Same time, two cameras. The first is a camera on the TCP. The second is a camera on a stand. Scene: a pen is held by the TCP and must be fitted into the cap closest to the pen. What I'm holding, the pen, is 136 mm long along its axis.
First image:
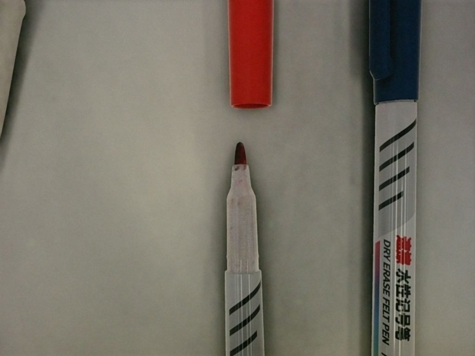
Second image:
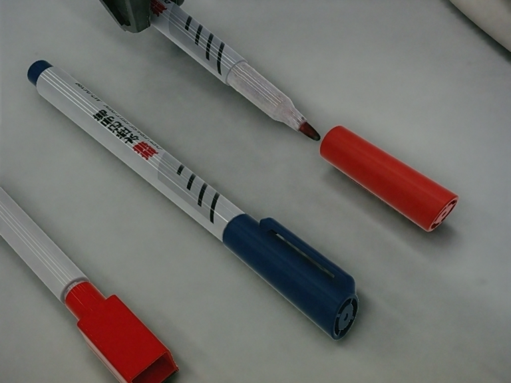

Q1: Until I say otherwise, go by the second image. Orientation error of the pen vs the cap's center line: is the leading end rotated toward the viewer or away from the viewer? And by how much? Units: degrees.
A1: Away, 11.2°
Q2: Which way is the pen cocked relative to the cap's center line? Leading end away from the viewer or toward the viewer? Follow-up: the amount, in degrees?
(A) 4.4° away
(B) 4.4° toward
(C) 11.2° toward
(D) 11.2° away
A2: D
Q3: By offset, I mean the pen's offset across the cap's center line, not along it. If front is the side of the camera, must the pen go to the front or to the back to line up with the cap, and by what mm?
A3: To the front, 8.3 mm.
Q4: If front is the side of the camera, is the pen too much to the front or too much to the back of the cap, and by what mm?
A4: Too much to the back, 8.3 mm.
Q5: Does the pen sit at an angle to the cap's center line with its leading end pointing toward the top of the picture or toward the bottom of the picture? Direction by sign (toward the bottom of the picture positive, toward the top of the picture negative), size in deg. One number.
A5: +5.4
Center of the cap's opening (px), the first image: (251, 106)
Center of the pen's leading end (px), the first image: (239, 142)
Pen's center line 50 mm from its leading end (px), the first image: (244, 322)
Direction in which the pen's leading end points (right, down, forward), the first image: [-0.02, -0.99, 0.13]
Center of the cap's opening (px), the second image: (332, 141)
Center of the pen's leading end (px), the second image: (319, 139)
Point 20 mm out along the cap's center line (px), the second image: (284, 111)
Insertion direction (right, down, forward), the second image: [0.67, 0.50, -0.55]
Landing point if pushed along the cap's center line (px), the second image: (341, 154)
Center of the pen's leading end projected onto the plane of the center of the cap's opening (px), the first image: (239, 109)
